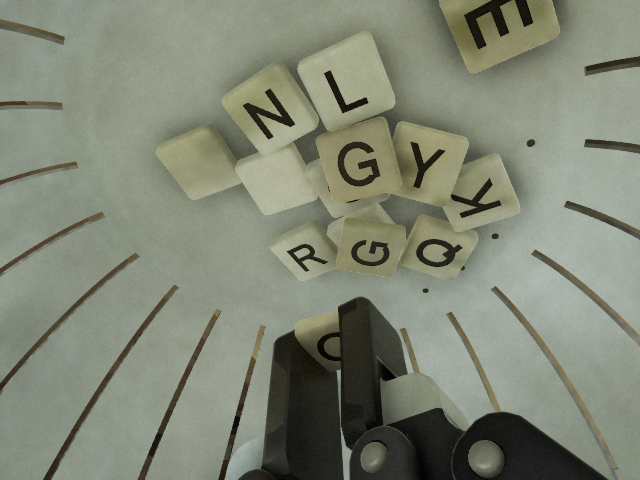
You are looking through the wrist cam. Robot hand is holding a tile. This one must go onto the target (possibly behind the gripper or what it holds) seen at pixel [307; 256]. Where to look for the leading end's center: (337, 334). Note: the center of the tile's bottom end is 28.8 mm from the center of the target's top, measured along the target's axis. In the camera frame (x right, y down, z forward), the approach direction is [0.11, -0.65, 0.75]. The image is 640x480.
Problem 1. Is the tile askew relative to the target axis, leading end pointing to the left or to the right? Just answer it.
Left

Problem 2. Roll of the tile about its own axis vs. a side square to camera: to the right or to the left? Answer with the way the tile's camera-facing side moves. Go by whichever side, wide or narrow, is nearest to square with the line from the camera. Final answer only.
Left

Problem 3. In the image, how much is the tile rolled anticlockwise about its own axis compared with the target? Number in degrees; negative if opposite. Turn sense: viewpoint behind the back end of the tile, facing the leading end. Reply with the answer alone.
-12

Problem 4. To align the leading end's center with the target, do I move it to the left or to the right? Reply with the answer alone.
Left

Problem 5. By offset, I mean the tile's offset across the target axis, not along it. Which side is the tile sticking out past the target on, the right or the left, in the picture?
right

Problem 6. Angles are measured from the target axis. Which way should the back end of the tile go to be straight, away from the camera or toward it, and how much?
Away from the camera, 7 degrees.

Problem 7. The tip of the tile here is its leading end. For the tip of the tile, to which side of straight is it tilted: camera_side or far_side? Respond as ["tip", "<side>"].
["tip", "far_side"]

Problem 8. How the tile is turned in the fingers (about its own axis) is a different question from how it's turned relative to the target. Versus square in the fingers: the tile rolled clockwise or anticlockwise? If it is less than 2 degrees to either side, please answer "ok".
Clockwise
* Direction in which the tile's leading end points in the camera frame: [0.00, -0.57, 0.82]
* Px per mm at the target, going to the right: 3.0
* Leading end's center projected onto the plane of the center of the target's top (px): (344, 262)
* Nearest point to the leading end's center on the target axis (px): (293, 327)
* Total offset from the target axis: 12.5 mm
